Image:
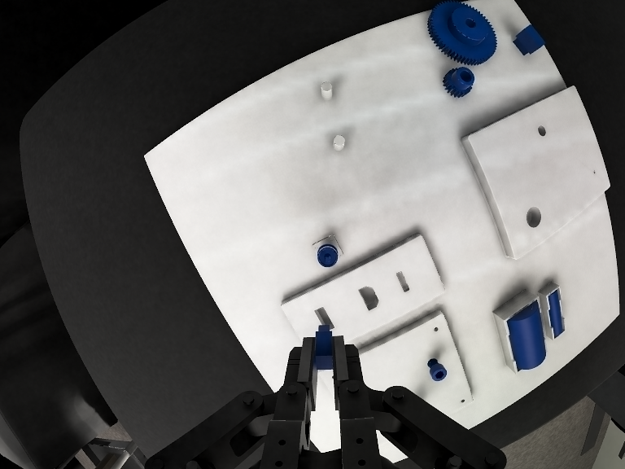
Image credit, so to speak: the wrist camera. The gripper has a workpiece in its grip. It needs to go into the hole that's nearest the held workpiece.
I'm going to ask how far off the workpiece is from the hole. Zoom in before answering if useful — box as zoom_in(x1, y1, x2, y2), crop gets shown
zoom_in(280, 270, 390, 380)
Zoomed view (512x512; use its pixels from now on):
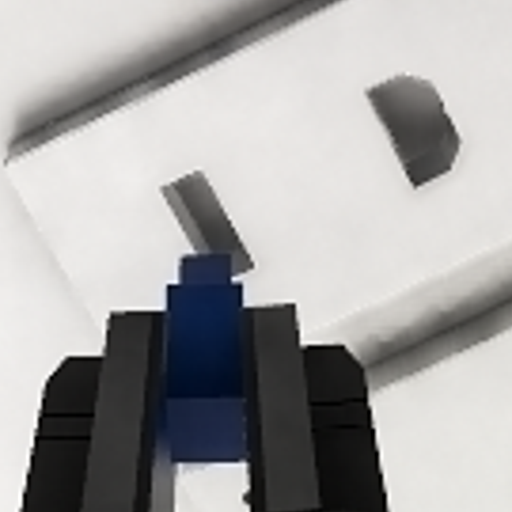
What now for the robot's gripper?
Swing the workpiece's back end 4.5° toward the camera, pivoting on its leading end. Roll it 24.7° counterclockwise, as seen from its back end. Move the workpiece 1 mm left and 6 mm away from the camera. Then guide it straight in.
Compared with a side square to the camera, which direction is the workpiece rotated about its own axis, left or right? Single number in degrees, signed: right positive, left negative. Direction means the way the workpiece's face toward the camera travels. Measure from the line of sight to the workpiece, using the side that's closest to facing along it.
-2.8
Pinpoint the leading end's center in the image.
x=208, y=313
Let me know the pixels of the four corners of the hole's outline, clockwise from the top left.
x=158, y=188, x=201, y=168, x=256, y=267, x=214, y=285
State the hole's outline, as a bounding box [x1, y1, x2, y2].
[158, 168, 256, 285]
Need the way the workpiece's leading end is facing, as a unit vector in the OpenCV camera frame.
[0.04, -0.20, 0.98]
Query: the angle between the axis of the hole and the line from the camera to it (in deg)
23.6
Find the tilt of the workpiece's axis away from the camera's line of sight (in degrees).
31.7
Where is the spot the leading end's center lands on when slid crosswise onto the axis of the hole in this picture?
x=202, y=353
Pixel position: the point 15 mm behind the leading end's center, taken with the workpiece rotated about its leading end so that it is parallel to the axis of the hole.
x=206, y=369
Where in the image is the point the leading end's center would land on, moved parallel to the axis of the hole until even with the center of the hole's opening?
x=212, y=194
